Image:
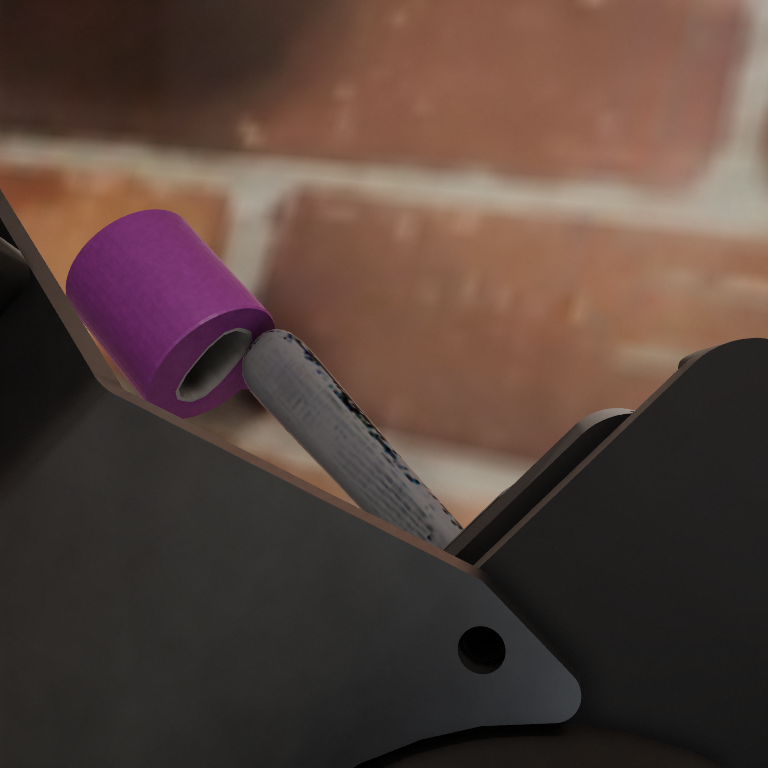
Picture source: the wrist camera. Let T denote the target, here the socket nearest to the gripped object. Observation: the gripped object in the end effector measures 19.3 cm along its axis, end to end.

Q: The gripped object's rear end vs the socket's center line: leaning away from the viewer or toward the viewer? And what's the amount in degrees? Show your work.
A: Leading end at [257, 345]
50 mm back along its center line: [409, 515]
If it were straight, that would be at [408, 517]
The difference has a component of 0.6 px toward the viewer
At about 1.42 px/mm, that's 0.6 / 1.42 = 0.4 mm
Its rear end leans asin(0.4 / 50) = 0° that way
Answer: 0°

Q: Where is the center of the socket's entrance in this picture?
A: [214, 365]

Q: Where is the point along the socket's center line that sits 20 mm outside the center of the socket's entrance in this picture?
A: [270, 431]

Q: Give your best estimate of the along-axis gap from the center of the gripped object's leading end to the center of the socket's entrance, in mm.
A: 1.8

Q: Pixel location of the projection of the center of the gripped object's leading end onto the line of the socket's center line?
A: [219, 371]

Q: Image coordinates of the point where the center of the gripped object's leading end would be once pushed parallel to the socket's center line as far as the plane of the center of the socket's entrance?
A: [252, 339]

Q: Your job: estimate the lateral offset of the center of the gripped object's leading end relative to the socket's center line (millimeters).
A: 9.8
